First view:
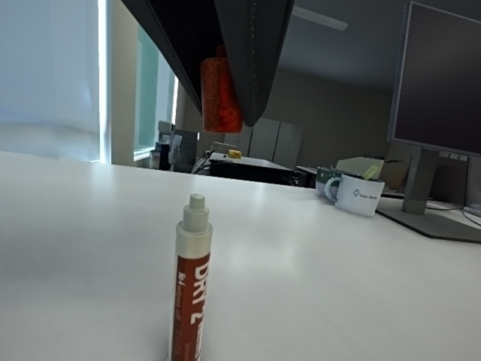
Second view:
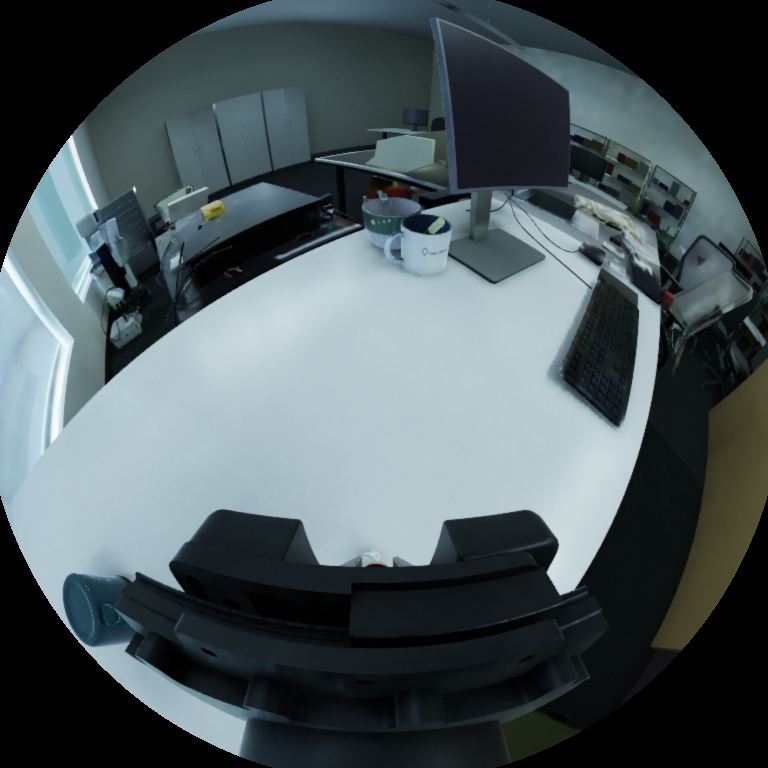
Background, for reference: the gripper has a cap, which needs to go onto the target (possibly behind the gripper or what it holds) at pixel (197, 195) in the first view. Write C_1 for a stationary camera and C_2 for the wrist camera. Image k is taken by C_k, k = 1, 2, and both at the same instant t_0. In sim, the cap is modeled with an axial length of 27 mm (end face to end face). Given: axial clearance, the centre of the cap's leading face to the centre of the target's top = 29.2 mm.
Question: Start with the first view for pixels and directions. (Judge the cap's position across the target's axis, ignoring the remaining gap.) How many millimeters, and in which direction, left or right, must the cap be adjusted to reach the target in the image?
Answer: 7.0 mm, left
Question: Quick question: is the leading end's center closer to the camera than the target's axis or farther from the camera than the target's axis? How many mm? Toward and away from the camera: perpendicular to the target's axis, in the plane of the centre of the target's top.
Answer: 7.2 mm closer
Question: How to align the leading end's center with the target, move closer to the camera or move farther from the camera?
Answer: Farther
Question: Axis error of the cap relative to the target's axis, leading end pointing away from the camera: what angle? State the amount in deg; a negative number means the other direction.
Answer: 4
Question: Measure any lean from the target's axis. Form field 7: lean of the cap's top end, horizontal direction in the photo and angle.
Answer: Left, 7°
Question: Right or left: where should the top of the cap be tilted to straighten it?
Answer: right
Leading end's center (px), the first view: (222, 131)
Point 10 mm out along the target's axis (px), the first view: (200, 174)
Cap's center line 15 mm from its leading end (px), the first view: (223, 88)
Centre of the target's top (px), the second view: (363, 566)
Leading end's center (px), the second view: (377, 571)
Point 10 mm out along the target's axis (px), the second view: (362, 567)
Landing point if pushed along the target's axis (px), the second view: (378, 567)
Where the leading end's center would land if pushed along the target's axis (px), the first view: (213, 203)
